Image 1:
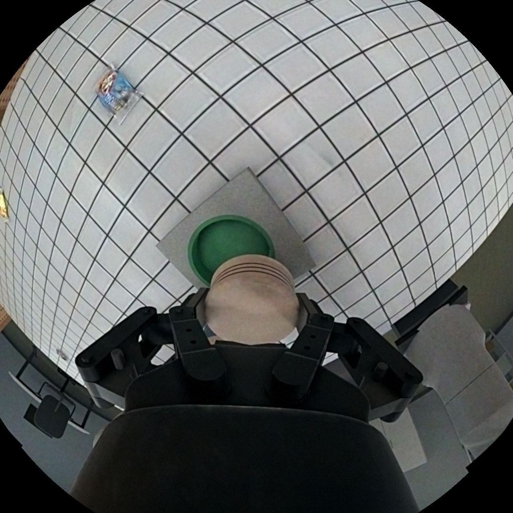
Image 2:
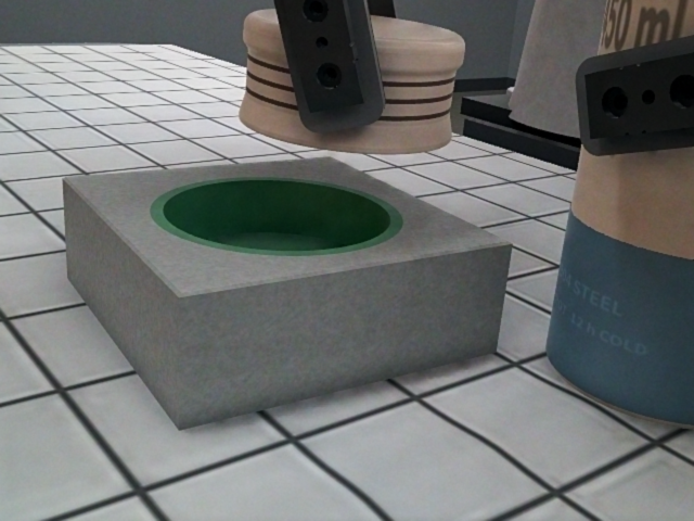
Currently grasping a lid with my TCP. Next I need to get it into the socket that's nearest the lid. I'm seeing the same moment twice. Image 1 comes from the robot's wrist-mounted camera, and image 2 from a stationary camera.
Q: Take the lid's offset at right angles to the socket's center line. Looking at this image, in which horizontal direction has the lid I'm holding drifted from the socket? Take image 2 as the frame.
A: To the right.
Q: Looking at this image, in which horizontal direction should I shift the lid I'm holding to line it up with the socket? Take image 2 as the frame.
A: To the left.
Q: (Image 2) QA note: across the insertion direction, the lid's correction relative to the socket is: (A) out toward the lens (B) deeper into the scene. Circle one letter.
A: A
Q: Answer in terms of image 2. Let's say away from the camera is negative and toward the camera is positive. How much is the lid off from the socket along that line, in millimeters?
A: -16.7 mm
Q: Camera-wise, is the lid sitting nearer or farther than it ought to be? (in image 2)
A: farther
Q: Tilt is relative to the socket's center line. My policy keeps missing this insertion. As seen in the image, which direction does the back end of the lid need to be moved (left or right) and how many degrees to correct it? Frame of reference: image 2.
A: Left, 1.8 degrees
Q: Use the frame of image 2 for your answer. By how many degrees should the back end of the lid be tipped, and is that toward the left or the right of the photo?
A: 1.8°, toward the left.
